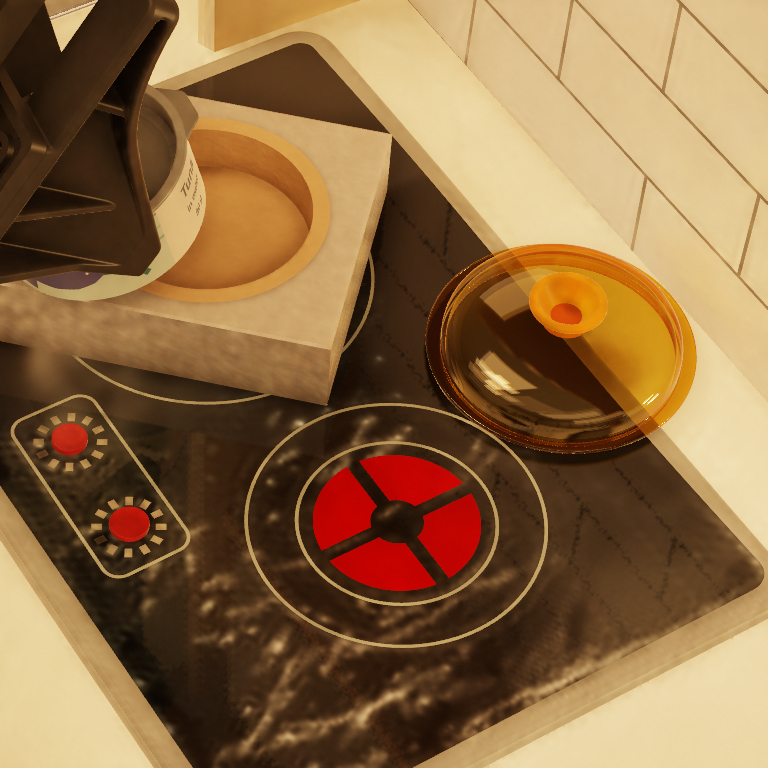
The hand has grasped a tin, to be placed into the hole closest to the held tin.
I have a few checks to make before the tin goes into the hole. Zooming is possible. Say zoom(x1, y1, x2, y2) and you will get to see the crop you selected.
zoom(0, 30, 450, 480)
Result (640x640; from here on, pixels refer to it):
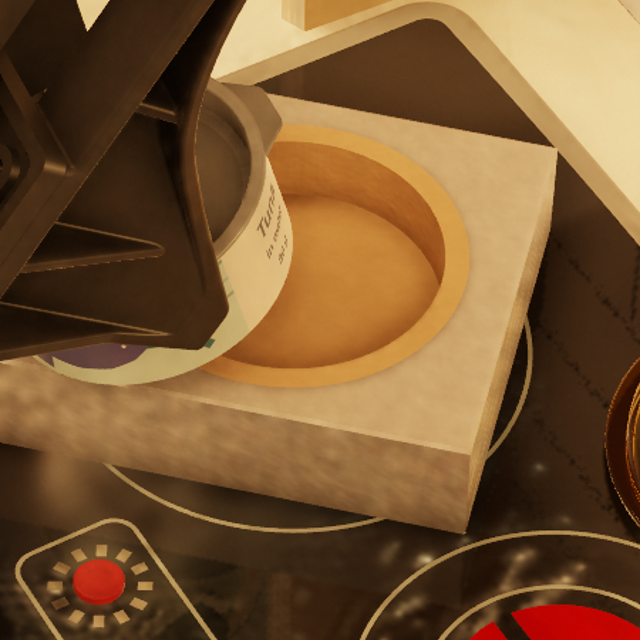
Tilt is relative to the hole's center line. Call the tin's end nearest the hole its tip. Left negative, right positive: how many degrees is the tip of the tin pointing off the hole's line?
14°
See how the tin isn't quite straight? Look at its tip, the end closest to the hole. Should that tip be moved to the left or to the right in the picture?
Left
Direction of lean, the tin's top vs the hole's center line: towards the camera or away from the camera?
Towards
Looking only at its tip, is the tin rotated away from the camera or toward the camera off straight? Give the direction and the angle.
Away from the camera, 4°
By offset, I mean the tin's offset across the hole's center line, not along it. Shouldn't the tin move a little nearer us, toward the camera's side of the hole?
No
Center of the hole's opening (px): x=290, y=252
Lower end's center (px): x=146, y=263
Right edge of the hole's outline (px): x=445, y=252
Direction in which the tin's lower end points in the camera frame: [0.17, 0.56, 0.81]
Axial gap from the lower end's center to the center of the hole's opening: 9 mm
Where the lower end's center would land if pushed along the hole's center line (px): x=147, y=290
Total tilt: 14°
